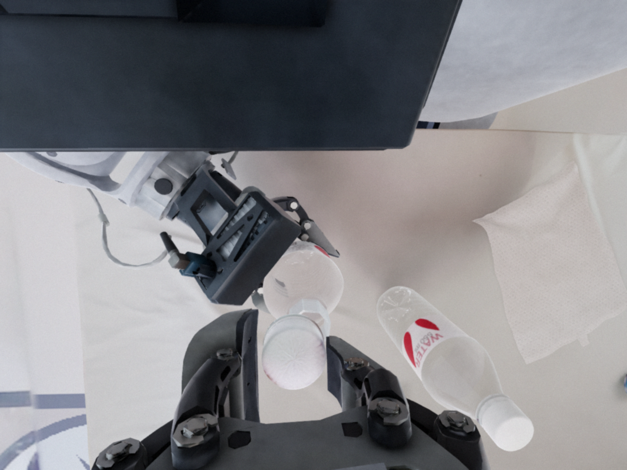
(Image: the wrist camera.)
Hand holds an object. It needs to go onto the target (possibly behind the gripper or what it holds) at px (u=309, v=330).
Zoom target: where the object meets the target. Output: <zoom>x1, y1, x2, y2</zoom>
<zoom>250, 280, 370, 400</zoom>
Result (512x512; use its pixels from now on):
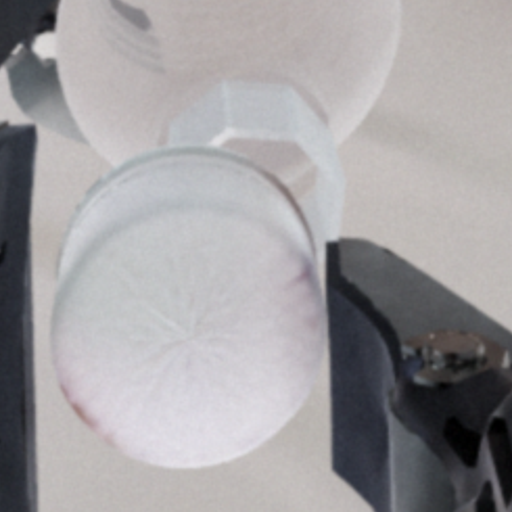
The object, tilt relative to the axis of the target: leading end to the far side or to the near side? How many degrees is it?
Far side, 8 deg
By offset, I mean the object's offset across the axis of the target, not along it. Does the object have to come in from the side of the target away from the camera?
No
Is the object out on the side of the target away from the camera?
No
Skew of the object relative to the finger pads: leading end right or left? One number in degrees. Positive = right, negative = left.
0
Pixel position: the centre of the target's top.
(254, 213)
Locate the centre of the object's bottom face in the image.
(187, 270)
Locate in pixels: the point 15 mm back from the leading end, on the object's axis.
(188, 325)
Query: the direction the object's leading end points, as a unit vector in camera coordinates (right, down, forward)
[-0.08, -0.04, 1.00]
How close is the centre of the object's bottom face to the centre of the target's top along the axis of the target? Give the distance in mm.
17 mm
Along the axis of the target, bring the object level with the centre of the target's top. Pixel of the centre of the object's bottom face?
(186, 204)
